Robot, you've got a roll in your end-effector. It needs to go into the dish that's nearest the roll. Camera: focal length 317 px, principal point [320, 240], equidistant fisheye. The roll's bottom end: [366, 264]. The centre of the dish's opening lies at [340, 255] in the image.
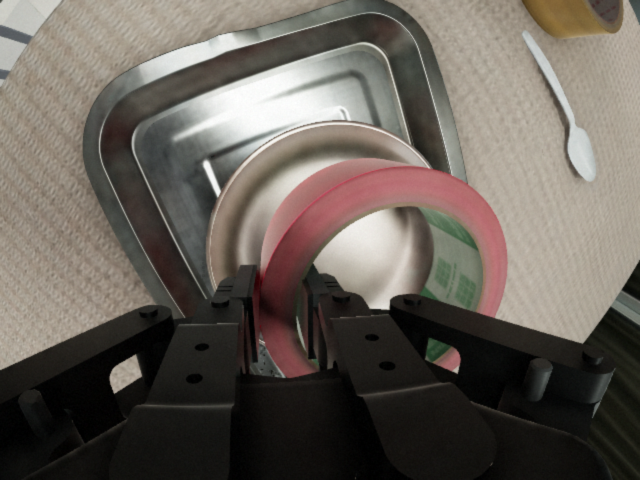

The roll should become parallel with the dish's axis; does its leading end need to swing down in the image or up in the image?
Up
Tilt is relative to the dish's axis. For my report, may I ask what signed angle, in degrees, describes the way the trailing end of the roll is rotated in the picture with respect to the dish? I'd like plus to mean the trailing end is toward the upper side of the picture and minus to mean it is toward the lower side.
+2°
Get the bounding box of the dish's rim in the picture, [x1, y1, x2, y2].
[212, 126, 446, 355]
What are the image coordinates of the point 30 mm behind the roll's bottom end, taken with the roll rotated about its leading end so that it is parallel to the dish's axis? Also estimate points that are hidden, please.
[391, 293]
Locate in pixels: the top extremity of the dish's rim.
[342, 125]
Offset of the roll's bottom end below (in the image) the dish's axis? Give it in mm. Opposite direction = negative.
-1.6
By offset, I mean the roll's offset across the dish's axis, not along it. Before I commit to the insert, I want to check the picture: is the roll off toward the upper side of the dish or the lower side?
It's off toward the upper side in the picture.
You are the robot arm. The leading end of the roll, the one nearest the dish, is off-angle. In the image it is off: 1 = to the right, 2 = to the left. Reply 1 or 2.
1
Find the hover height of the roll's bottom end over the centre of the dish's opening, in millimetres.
16.8 mm
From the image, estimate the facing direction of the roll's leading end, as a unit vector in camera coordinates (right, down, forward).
[-0.16, -0.30, 0.94]
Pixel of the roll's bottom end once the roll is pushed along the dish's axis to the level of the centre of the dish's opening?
[355, 251]
